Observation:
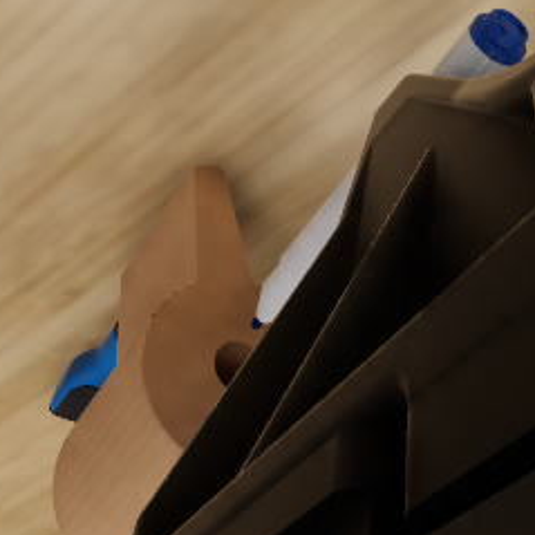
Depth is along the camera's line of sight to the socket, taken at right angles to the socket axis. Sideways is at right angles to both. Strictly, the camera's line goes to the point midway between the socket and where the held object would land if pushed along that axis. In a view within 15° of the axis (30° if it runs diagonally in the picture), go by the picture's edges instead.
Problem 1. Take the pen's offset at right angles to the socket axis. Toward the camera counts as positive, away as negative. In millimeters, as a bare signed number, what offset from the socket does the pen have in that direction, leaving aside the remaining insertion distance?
-3
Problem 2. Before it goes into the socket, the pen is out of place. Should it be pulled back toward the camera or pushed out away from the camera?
Pulled back
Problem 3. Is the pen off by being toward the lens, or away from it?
Away from the lens, 3 mm.
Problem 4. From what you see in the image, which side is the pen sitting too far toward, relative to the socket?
The left
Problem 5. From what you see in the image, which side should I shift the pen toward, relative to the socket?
The right
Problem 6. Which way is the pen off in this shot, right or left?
It's off to the left.
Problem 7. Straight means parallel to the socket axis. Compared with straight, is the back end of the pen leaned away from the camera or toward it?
Toward the camera
